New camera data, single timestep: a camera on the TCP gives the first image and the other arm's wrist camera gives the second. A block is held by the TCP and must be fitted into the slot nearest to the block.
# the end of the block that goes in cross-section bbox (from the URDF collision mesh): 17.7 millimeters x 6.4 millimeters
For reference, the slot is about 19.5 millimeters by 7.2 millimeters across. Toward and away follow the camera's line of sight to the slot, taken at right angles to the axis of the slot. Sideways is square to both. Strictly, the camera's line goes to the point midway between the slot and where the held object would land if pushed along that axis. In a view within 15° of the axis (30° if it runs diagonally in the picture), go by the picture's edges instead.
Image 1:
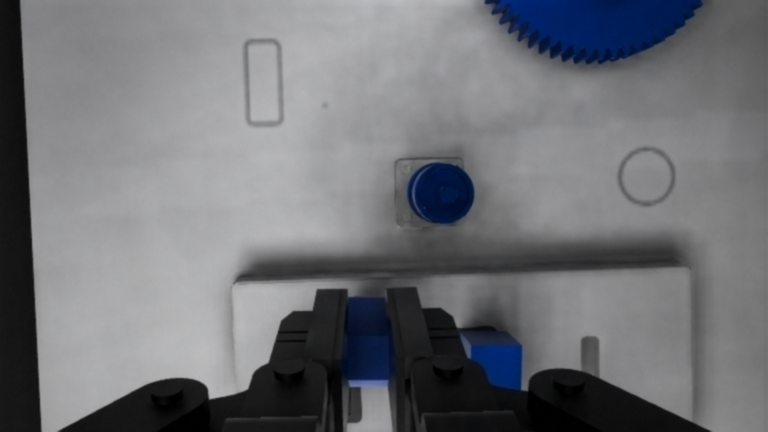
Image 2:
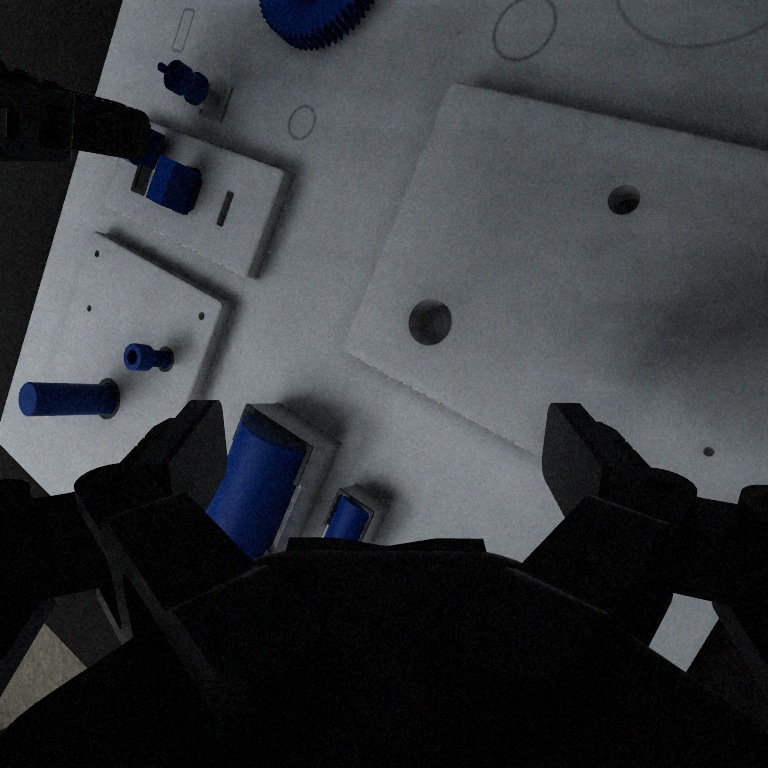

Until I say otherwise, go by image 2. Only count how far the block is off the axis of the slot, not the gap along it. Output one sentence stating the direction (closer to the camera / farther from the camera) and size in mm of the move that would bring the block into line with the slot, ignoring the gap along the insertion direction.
Move it 7.9 mm farther from the camera.

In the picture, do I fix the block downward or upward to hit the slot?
Fix it downward in the picture.

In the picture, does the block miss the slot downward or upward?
It misses upward in the picture.

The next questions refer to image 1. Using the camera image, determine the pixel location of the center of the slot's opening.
[335, 377]

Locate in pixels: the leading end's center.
[367, 331]

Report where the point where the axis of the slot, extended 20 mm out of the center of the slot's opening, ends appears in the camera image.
[334, 401]

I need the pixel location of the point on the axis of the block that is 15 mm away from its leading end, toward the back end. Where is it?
[367, 346]

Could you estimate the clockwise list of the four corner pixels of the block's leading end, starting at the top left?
[353, 295], [380, 295], [380, 367], [353, 367]

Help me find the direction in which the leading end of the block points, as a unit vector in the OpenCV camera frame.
[-0.03, -0.05, 1.00]

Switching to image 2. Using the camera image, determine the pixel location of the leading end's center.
[156, 151]

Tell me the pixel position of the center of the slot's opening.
[143, 171]

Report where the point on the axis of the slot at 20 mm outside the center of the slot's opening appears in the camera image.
[108, 156]

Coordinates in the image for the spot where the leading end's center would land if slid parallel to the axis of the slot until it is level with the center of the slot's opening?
[160, 153]

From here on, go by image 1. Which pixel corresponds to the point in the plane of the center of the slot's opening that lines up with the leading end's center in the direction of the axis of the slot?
[366, 329]

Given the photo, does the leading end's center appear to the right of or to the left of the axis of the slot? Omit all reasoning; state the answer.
right
